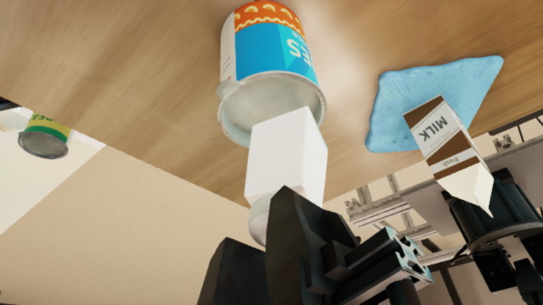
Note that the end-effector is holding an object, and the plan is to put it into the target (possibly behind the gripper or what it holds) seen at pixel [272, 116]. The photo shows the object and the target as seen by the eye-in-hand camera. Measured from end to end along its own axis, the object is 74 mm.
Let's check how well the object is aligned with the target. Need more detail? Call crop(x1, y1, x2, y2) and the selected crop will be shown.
crop(200, 30, 400, 230)
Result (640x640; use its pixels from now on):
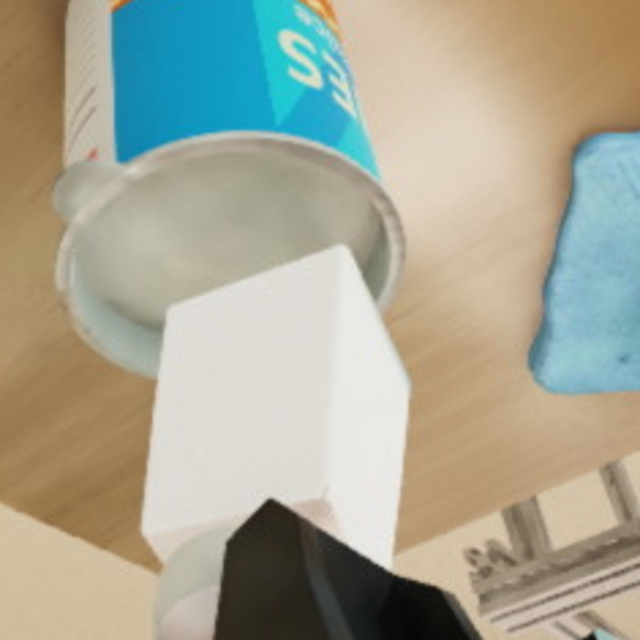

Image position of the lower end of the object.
[286, 345]

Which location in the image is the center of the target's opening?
[232, 279]

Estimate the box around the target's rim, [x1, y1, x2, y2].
[71, 151, 389, 378]

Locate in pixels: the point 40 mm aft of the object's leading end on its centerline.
[272, 491]

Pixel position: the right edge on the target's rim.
[391, 255]

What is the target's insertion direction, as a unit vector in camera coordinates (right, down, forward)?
[-0.09, -0.79, 0.61]

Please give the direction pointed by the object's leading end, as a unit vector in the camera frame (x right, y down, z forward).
[0.10, -0.60, 0.80]

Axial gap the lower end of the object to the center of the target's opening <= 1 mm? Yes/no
No

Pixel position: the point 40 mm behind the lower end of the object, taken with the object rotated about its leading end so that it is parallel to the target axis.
[317, 534]

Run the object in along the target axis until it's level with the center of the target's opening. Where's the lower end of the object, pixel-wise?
[276, 285]

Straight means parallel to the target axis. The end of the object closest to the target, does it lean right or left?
It leans right.

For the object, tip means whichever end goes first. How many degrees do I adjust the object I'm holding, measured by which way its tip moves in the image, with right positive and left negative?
-9°

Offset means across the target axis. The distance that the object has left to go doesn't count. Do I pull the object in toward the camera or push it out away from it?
Pull it in toward the camera, 3.6 mm.

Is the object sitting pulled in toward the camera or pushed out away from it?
Pushed out away from the camera, 3.6 mm.

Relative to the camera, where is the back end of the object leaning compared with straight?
Toward the camera

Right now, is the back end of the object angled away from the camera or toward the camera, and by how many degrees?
Toward the camera, 17 degrees
